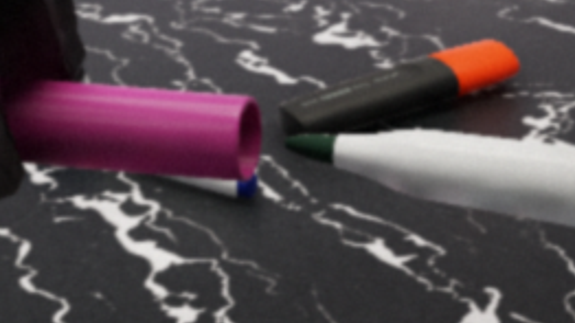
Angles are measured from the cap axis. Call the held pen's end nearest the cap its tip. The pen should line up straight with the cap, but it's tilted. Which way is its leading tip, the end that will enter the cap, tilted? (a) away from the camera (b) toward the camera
a
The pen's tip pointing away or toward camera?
away
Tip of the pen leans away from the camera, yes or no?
Yes
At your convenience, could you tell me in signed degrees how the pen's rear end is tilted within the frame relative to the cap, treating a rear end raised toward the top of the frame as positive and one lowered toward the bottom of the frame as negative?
-4°
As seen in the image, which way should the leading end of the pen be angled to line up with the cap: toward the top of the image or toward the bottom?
bottom
